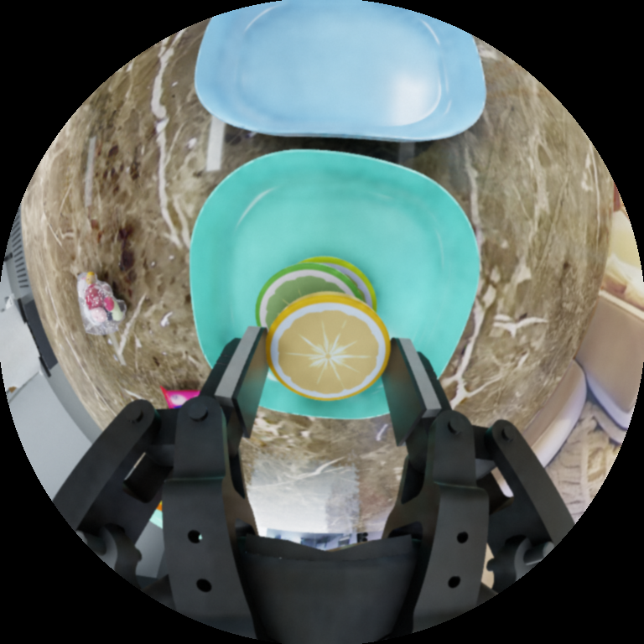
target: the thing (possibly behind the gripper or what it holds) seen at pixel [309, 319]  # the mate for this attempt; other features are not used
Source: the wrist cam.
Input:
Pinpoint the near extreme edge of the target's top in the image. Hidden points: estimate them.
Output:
(312,263)

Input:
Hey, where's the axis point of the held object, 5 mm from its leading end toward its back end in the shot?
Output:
(328,352)

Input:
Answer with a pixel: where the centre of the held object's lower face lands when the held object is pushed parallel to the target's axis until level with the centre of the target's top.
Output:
(327,334)

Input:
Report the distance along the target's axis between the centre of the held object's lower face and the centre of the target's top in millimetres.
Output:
9.2 mm

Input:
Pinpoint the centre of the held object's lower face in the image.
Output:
(327,345)

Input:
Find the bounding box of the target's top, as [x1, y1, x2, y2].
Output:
[254, 264, 365, 364]

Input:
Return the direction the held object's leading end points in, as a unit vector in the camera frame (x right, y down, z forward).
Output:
[0.00, -0.44, 0.90]

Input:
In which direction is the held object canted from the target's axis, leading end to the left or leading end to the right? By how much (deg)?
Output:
left, 1 deg

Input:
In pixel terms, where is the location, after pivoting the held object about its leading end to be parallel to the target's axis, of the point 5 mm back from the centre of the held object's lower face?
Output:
(327,352)

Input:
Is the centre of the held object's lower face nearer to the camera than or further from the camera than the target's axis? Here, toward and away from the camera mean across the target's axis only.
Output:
further

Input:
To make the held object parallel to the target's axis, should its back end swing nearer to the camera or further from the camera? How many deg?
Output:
further, 1 deg

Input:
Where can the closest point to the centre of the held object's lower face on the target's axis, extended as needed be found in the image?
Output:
(307,330)
